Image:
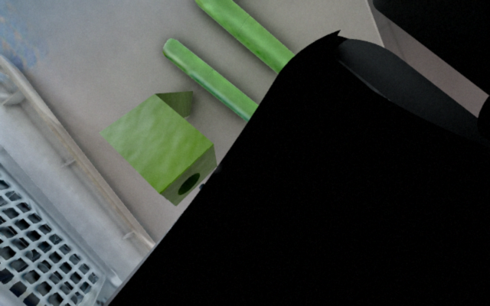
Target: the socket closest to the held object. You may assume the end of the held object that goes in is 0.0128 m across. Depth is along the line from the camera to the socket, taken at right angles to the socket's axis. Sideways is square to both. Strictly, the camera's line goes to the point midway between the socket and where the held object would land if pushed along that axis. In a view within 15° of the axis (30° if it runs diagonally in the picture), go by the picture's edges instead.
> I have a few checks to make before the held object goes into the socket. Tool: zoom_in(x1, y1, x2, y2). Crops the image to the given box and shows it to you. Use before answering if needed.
zoom_in(150, 120, 250, 220)
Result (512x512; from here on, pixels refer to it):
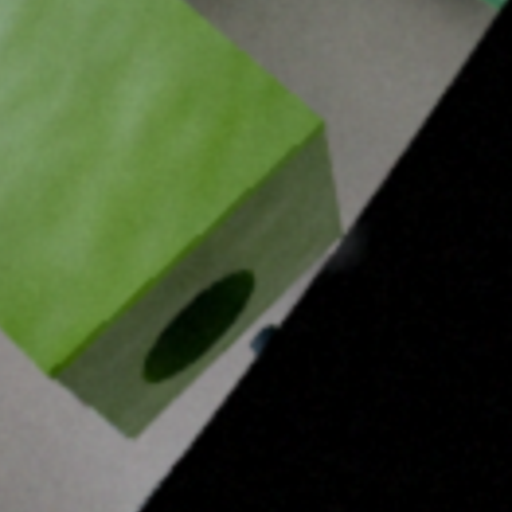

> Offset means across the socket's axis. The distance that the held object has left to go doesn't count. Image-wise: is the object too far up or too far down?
Too far up

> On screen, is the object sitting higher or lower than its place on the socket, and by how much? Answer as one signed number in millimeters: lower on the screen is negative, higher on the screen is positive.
+3 mm

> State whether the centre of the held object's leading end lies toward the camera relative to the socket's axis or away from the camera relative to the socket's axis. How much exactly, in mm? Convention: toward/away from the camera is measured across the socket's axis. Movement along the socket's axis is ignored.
away, 8 mm

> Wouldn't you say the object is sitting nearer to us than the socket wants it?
No

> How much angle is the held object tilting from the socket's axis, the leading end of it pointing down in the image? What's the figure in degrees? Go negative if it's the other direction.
1

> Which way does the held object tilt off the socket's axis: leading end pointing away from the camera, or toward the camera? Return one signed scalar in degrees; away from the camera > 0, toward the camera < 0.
0

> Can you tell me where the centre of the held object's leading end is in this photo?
(261, 335)

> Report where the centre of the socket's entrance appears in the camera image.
(200, 326)

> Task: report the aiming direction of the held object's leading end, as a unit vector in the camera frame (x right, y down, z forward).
[-0.76, -0.61, 0.23]

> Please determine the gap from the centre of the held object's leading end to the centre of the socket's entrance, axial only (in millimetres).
3 mm

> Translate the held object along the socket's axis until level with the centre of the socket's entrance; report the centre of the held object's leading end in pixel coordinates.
(241, 317)

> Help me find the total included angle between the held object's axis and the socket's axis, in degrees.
1°
